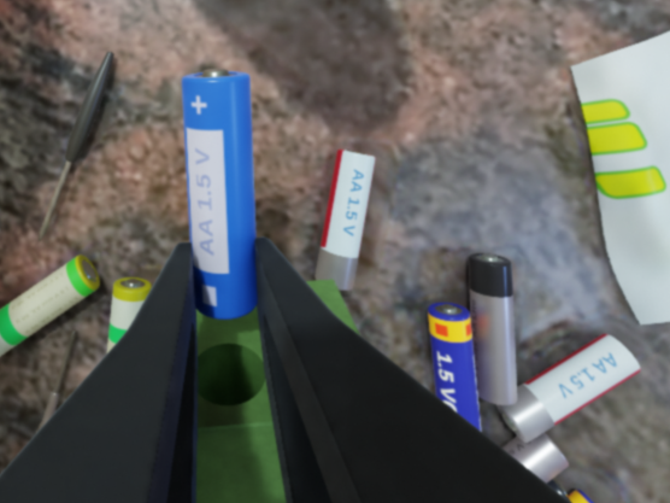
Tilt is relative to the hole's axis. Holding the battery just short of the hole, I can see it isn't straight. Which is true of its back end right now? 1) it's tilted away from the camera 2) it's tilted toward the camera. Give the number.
1

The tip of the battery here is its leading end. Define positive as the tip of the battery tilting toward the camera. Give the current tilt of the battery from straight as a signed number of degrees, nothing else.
7
